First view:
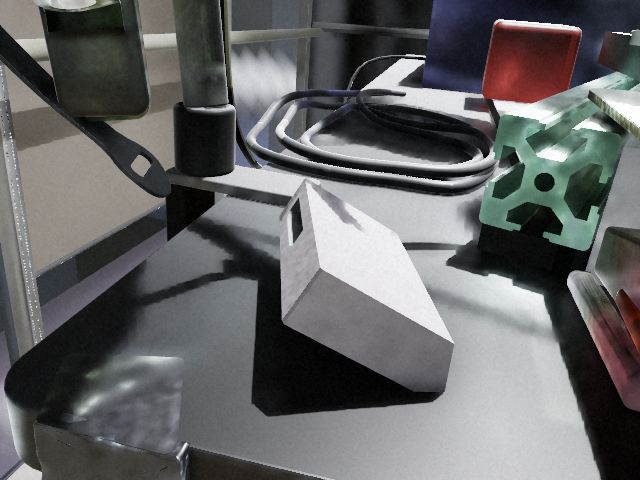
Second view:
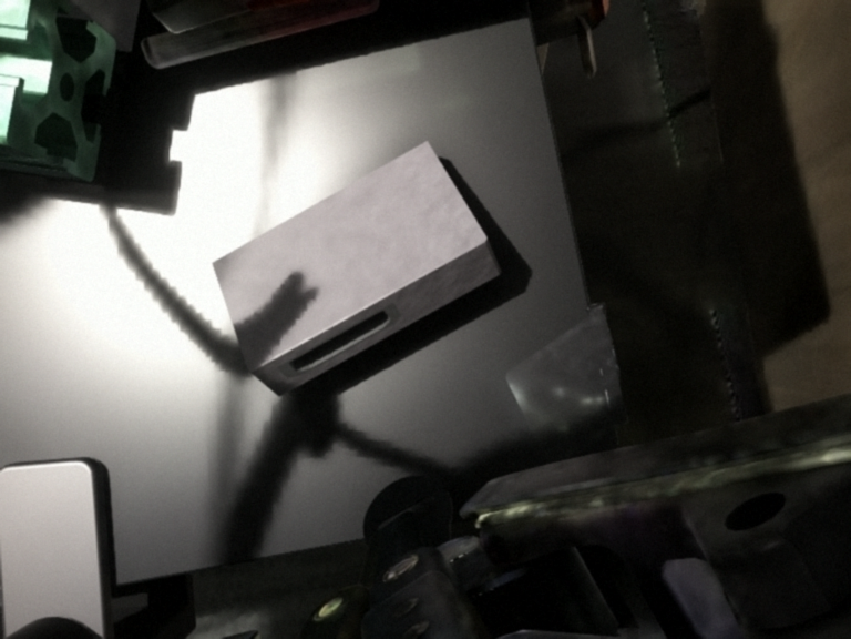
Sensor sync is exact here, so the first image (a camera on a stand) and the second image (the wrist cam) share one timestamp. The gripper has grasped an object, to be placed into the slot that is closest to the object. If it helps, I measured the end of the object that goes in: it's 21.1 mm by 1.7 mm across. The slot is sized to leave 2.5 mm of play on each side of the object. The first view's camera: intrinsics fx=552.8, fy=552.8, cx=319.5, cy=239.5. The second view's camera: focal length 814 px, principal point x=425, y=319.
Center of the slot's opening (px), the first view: x=294, y=221
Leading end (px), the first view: x=169, y=193
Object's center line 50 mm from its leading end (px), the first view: x=16, y=52
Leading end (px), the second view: x=394, y=482
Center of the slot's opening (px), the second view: x=341, y=342
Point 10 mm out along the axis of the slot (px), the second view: x=355, y=375
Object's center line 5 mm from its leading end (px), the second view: x=400, y=498
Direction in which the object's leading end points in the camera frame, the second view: [-0.32, -0.59, 0.74]
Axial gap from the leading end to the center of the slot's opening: 33.1 mm
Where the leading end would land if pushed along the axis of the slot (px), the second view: x=346, y=371
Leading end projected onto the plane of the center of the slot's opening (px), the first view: x=271, y=250

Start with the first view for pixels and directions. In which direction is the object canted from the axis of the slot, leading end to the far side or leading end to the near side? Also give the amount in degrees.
Far side, 7°

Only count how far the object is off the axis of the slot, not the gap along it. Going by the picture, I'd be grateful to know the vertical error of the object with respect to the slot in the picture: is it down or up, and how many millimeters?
Down, 10.4 mm

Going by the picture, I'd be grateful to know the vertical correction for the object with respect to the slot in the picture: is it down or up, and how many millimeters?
Up, 10.4 mm

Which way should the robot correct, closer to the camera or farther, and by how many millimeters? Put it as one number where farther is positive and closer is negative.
-7.9 mm

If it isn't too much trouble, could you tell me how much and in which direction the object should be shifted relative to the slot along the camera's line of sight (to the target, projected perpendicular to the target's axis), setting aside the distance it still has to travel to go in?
7.9 mm toward the camera

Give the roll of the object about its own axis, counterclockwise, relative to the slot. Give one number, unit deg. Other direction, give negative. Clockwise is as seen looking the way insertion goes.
-2
